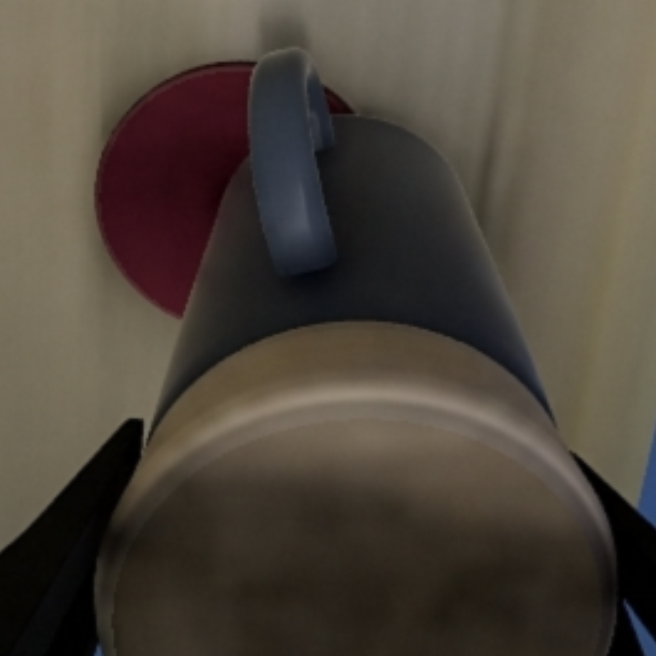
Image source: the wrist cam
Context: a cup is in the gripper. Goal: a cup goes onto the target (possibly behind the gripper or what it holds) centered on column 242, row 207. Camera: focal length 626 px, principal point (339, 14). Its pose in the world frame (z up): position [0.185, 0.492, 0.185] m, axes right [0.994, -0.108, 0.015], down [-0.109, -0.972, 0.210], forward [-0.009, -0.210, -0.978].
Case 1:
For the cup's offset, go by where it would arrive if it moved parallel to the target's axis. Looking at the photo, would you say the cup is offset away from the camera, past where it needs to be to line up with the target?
Yes
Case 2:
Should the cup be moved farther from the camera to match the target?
No
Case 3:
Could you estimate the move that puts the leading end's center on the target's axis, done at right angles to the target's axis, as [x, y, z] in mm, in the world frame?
[-30.8, 12.0, 0.0]
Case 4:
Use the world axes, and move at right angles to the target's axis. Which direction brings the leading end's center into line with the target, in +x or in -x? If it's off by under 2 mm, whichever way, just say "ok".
-x
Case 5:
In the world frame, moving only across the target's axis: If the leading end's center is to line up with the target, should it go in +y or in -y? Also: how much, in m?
+y, 0.012 m
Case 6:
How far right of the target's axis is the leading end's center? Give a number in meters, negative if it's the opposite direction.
0.033
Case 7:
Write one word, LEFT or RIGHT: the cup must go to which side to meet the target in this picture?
LEFT
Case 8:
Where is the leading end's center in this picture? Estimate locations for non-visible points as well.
(344, 234)
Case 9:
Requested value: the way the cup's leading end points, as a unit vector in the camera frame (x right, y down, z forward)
[-0.02, -0.21, 0.98]
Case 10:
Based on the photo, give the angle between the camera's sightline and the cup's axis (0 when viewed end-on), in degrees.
32°
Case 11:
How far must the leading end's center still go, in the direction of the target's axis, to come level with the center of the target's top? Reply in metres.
0.002 m
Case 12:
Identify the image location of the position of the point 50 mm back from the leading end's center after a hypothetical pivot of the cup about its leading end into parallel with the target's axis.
(349, 350)
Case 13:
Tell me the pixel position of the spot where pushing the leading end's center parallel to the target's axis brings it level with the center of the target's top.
(344, 231)
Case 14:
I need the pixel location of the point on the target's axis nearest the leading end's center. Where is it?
(241, 210)
